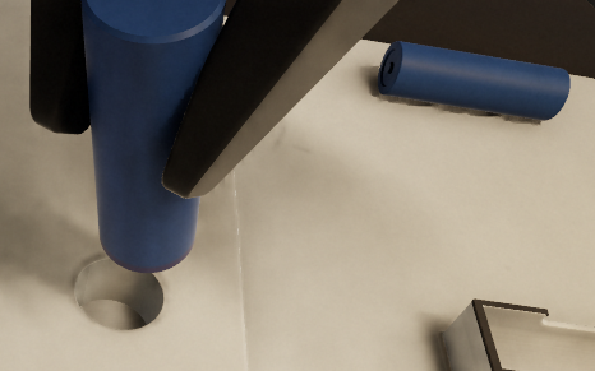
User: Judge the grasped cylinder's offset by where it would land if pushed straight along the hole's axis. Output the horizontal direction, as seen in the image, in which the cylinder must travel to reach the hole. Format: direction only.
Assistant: left
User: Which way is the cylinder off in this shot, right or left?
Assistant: It's off to the right.
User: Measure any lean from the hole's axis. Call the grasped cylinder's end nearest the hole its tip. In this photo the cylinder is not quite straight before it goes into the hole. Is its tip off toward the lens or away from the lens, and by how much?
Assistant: Away from the lens, 10.8°
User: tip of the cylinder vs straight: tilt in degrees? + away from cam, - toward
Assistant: +10.8°
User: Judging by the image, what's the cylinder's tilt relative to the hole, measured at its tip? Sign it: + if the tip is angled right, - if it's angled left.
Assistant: 8.2°
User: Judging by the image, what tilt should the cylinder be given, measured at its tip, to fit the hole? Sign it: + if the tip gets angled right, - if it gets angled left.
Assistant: -8.2°
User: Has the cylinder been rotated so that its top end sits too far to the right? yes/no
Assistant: no
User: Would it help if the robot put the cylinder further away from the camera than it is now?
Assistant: Yes
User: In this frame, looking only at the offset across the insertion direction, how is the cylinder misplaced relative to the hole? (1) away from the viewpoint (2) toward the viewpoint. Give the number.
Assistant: 2
